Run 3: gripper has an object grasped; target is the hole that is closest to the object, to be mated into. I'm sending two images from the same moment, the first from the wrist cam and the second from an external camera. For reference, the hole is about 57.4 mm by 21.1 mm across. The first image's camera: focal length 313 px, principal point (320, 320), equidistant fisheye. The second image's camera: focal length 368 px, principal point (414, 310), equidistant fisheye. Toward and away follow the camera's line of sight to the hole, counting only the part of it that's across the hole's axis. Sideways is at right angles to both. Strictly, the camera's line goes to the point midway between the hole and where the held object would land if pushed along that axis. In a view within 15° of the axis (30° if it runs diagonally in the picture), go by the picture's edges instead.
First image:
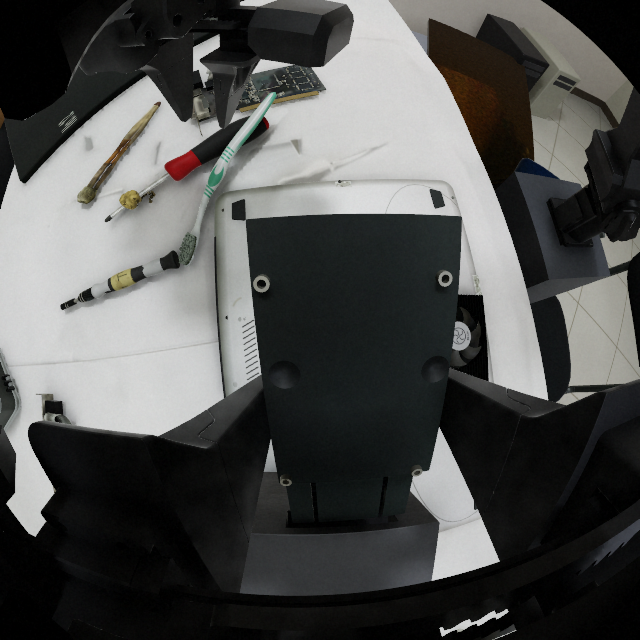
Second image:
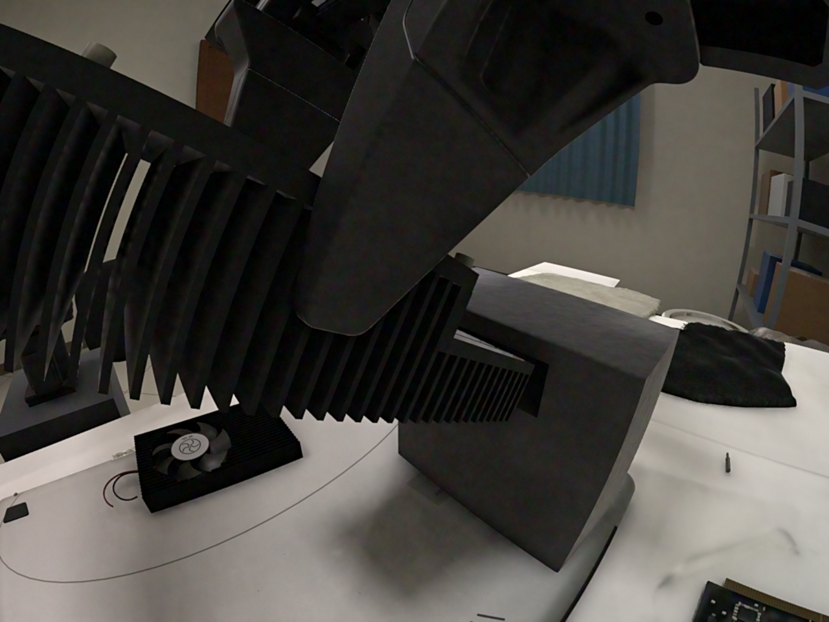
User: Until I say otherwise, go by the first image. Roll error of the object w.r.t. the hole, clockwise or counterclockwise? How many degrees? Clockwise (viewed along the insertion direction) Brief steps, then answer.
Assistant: Across its leading end, its midline runs from (293, 507) to (400, 499)
Matched to the hole, that would run from (293, 508) to (399, 498)
So it's rolled about 2° clockwise
Answer: 2° clockwise

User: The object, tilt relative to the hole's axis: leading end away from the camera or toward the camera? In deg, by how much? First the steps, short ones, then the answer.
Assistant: If it were straight, the object would be seen about 65° from end-on
It's seen about 37° from end-on
Its rear end leans 65 - 37 = 28° toward the camera, so its leading end points away from the camera
Answer: 28° away

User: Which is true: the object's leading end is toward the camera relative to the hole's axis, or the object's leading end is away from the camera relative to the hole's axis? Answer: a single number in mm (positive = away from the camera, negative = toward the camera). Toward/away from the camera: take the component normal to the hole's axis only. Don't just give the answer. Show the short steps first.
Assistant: The first image: leading end at (347, 505), hole at (340, 517)
The second image: leading end at (456, 360), hole at (478, 360)
Let g be the gap along the axis, d the offset away from the first image's camera, and s the offset to the right in the first image
s ≈ 3.3 mm
In the first image it looks 6.8 mm out along the axis: 0.89 g + 0.46 d = 6.8
In the second image it looks -3.5 mm across the axis (down is positive): 0.67 d - 0.74 s = -3.5
Solving: g = 8.5 mm, d = -1.6 mm
Answer: -1.6

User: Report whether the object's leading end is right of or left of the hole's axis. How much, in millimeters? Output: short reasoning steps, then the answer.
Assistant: Leading end at (347, 505), hole at (340, 517)
Gap along the axis ≈ 8.5 mm
Pushed straight in, it lands at (347, 518)
Its miss has a component of 6.3 px right
Scale that way ≈ 1.9 px/mm
Offset = 6.3 / 1.9 = 3.3 mm
Answer: 3.3 mm right
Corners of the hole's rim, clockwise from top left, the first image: (287, 510), (388, 505), (398, 521), (285, 527)
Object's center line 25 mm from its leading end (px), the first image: (348, 474)
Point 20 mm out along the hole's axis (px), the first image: (341, 484)
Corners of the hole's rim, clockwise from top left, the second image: (427, 312), (548, 364), (537, 418), (425, 357)
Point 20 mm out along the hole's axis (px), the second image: (439, 378)
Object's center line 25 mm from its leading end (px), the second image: (412, 348)
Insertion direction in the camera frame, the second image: [0.76, -0.21, 0.61]
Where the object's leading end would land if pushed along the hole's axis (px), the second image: (472, 353)

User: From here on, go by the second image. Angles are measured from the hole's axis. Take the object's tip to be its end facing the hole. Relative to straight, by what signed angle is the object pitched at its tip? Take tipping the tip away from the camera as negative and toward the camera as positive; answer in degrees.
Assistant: -22°
